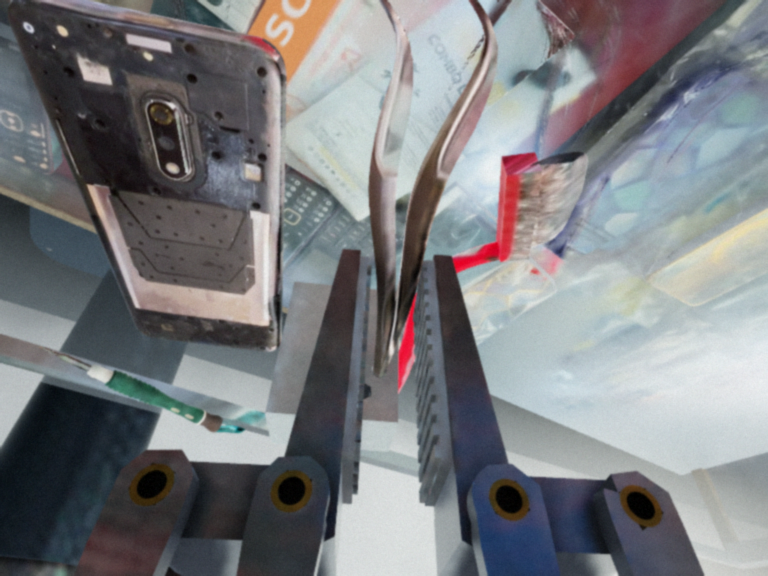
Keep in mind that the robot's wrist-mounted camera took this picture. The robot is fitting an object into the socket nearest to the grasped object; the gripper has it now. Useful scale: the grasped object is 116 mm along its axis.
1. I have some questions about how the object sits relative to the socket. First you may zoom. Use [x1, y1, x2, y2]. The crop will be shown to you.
[320, 310, 460, 450]
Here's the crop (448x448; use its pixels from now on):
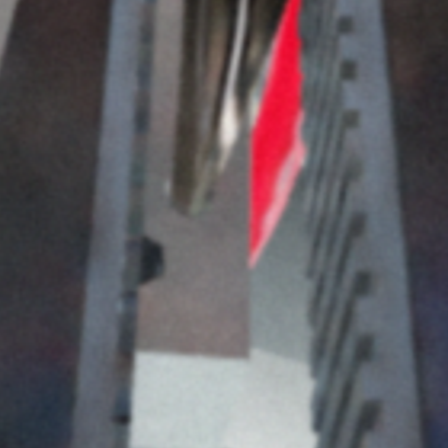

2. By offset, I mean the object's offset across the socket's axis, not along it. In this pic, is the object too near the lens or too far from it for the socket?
Too near

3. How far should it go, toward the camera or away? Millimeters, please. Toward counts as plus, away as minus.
-2 mm
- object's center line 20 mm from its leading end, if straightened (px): (211, 95)
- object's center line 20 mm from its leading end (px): (208, 94)
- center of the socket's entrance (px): (132, 259)
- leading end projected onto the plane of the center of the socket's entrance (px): (171, 279)

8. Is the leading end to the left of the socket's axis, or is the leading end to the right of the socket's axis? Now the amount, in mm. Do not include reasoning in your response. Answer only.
5 mm right
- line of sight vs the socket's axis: 27 degrees
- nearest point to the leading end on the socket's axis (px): (146, 175)
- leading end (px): (189, 197)

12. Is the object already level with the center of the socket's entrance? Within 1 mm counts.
no
